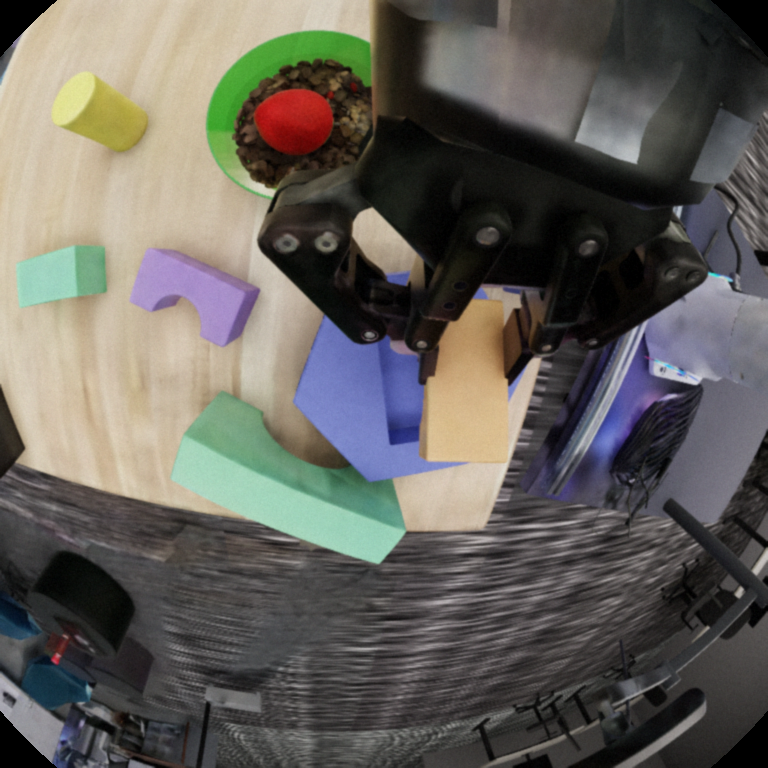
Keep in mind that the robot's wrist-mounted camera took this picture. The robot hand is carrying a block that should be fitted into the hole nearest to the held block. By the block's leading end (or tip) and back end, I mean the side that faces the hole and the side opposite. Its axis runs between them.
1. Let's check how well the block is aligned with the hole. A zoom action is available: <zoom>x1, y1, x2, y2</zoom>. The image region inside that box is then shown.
<zoom>320, 210, 620, 510</zoom>
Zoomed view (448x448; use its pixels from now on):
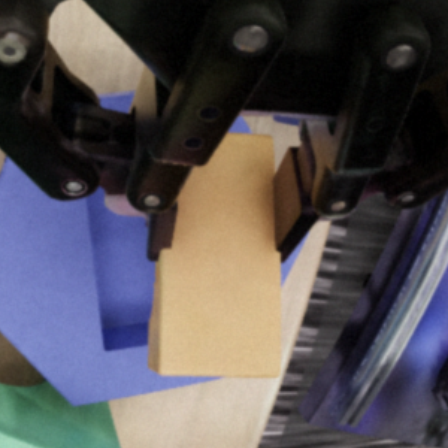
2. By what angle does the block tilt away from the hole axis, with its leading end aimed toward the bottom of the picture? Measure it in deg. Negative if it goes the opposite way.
27
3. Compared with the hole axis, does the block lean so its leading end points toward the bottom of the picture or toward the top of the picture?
down
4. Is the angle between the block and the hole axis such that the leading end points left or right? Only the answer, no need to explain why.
right
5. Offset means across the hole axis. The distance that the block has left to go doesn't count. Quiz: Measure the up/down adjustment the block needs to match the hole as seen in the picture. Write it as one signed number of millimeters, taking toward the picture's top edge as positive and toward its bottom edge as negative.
-4.6 mm
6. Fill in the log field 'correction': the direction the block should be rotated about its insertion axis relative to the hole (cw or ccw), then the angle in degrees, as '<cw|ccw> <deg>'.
ccw 9
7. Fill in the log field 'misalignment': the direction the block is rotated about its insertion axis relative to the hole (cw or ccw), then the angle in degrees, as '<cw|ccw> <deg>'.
cw 9
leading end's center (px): (199, 268)
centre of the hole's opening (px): (144, 259)
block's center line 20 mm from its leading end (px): (209, 260)
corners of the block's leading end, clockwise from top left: (149, 168), (245, 171), (247, 370), (147, 370)
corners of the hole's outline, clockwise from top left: (81, 168), (188, 154), (197, 336), (104, 352)
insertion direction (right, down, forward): [-0.13, -0.33, 0.94]
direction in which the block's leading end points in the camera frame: [0.02, 0.14, 0.99]
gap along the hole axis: 25.7 mm
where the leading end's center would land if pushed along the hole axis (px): (180, 247)
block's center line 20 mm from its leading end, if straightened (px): (217, 288)
